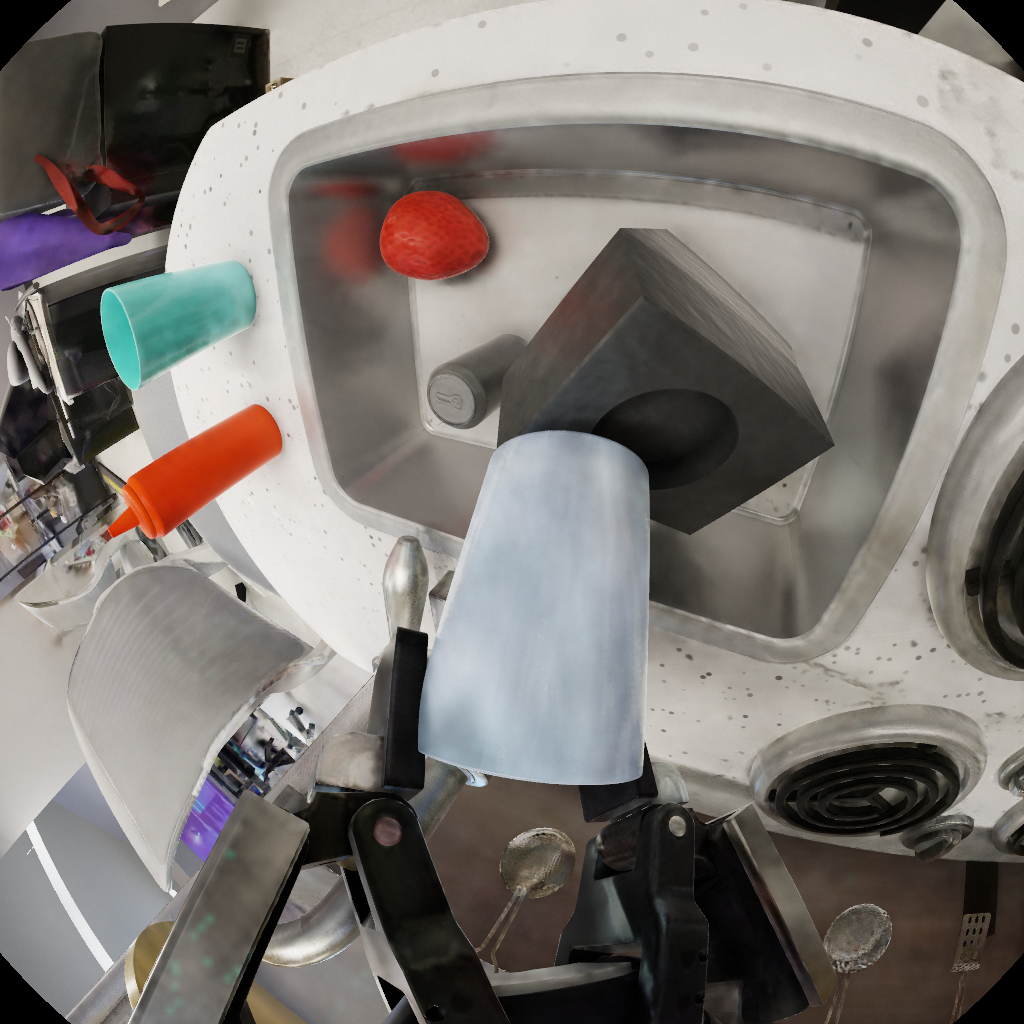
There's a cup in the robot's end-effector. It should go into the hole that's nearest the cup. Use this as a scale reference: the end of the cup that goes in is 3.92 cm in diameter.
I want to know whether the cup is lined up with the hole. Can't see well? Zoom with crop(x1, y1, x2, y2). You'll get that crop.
crop(330, 120, 960, 750)
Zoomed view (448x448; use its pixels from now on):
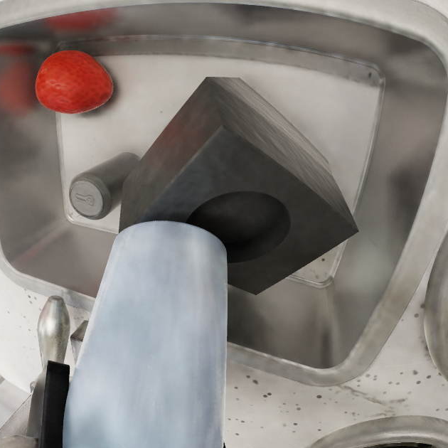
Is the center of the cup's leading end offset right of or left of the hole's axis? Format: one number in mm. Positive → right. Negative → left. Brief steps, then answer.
Leading end at [170, 250], hole at [238, 231]
Gap along the axis ≈ 13.1 mm
Pushed straight in, it lands at [169, 220]
Its miss has a component of 67.2 px left
Scale that way ≈ 2.73 px/mm
Offset = 67.2 / 2.73 = 24.6 mm
=> -24.6
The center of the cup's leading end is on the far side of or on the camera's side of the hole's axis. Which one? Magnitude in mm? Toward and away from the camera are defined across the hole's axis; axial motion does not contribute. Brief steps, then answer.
Leading end at [170, 250], hole at [238, 231]
Gap along the axis ≈ 13.1 mm
Pushed straight in, it lands at [169, 220]
Its miss has a component of 18.2 px towards the camera
Scale that way ≈ 1.8 px/mm
Offset = 18.2 / 1.8 = 10.1 mm
=> Camera's side, 10.1 mm
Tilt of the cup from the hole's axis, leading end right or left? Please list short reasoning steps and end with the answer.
Leading end at [170, 250]
50 mm back along its center line: [150, 405]
If it were straight, that would be at [171, 403]
The difference has a component of 25.4 px left
At about 3.58 px/mm, that's 25.4 / 3.58 = 7.1 mm
Its tail end leans asin(7.1 / 50) = 8° that way, so its leading end points right
=> Right
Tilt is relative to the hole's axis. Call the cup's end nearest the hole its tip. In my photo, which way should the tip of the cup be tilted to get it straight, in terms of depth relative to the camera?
Away from the camera
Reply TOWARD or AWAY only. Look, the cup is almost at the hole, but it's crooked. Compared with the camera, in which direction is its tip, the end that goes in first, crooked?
TOWARD
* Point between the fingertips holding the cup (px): [126, 382]
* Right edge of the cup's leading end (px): [227, 251]
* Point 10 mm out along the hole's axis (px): [242, 252]
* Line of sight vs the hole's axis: 51°
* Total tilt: 12°
